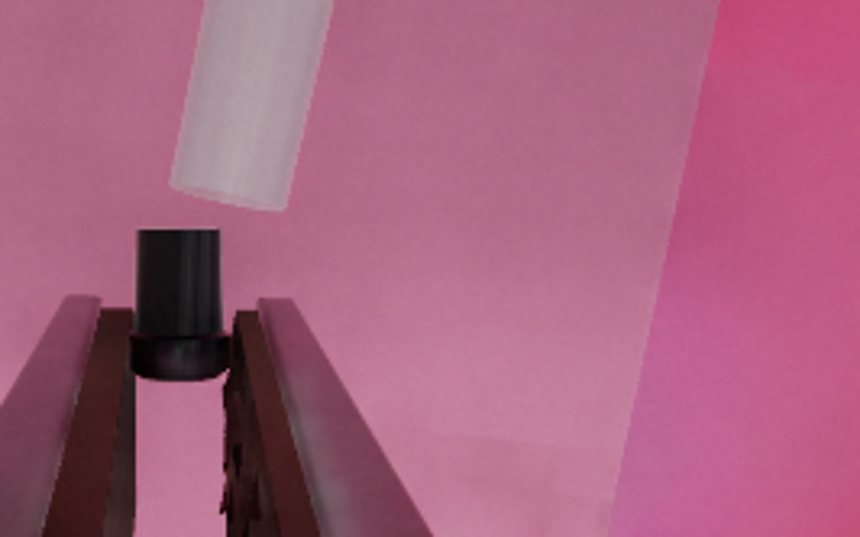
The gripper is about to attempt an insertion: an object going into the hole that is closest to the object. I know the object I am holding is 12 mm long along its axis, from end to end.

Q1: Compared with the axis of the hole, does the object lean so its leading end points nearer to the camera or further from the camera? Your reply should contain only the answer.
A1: further

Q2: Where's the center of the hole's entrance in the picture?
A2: (227, 197)

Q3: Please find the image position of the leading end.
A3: (178, 229)

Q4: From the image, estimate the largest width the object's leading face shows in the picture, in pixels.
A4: 87 px

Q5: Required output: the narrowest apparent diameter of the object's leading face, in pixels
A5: 1 px

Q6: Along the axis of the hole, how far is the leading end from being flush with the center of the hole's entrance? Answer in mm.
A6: 3.3 mm

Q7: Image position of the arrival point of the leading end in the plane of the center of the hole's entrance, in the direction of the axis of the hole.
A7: (186, 189)

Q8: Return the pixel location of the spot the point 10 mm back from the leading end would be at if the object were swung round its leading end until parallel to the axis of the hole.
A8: (155, 345)
